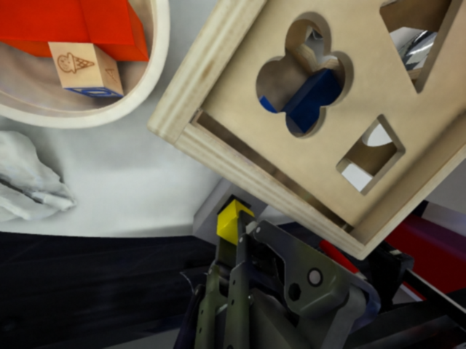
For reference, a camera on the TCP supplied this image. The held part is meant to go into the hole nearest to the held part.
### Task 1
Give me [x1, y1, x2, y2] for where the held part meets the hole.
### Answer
[180, 160, 280, 260]
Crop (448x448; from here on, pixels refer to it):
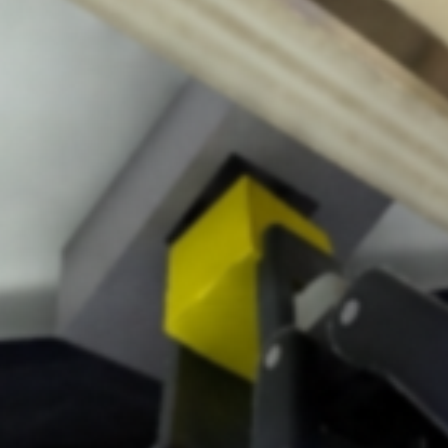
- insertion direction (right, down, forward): [-0.20, -0.33, 0.92]
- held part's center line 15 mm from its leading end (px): (252, 279)
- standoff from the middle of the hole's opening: 5.6 mm
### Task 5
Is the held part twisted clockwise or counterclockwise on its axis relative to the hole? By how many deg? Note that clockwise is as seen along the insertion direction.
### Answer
clockwise, 4°
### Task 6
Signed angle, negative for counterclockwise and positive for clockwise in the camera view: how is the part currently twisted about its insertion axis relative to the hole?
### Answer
4°
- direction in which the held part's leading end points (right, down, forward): [-0.04, -0.38, 0.92]
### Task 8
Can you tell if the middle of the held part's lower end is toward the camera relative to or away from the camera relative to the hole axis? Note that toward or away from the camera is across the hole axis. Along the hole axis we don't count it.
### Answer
away
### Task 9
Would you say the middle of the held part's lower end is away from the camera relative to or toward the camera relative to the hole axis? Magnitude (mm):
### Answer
away, 2.1 mm
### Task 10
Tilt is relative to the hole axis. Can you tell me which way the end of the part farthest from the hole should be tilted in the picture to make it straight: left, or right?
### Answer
Right
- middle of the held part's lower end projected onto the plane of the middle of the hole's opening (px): (244, 229)
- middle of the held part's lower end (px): (249, 241)
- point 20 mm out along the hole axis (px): (261, 267)
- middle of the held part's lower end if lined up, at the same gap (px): (248, 234)
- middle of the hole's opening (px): (243, 222)
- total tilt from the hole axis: 10°
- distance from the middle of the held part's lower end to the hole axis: 2.2 mm
